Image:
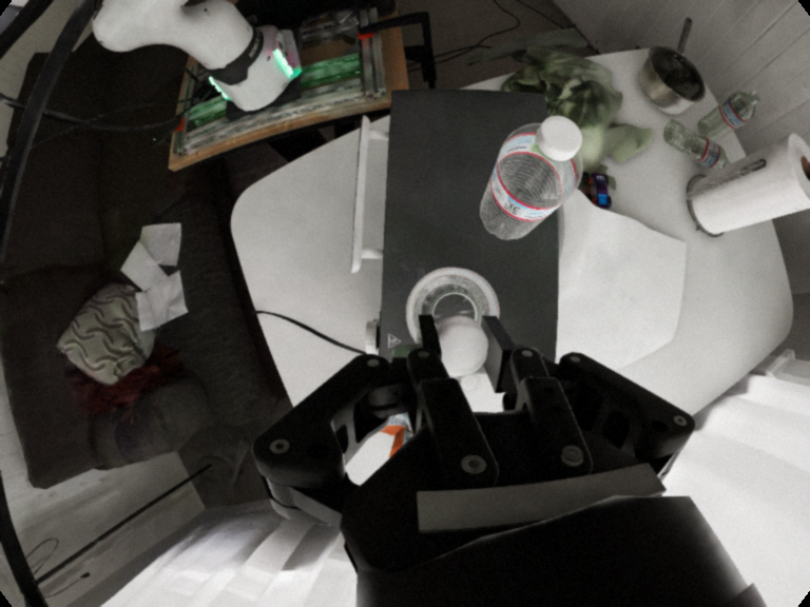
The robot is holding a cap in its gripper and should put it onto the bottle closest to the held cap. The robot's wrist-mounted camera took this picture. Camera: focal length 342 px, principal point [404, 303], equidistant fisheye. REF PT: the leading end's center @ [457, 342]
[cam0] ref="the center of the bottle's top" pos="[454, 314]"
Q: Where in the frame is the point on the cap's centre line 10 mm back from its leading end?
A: [461, 350]

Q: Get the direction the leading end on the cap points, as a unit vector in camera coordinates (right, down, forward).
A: [-0.03, -0.28, 0.96]

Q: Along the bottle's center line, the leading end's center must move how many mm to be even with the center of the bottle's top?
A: Can't tell exactly from nearly end-on: about 16 to 36 mm. A look from the side would settle it.

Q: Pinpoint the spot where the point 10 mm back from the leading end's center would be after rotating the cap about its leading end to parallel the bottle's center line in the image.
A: [458, 344]

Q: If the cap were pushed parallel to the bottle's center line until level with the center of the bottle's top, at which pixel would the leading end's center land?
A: [455, 337]

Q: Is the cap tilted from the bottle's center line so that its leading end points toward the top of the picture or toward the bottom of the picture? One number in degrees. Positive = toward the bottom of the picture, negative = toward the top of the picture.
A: -17

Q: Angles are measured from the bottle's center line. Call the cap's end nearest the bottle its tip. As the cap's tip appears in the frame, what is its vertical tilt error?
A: Tip tilted up

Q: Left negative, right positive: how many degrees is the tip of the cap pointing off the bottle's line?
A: -8°

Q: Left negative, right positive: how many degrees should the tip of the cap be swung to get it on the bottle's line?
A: 8°

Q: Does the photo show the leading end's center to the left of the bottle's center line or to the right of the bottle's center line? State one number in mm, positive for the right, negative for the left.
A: 0.9

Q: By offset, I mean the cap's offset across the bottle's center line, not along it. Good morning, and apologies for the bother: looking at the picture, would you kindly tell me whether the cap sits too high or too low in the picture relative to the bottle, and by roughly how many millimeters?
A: Too low, by 12.6 mm

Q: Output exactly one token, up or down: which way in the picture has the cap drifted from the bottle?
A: down
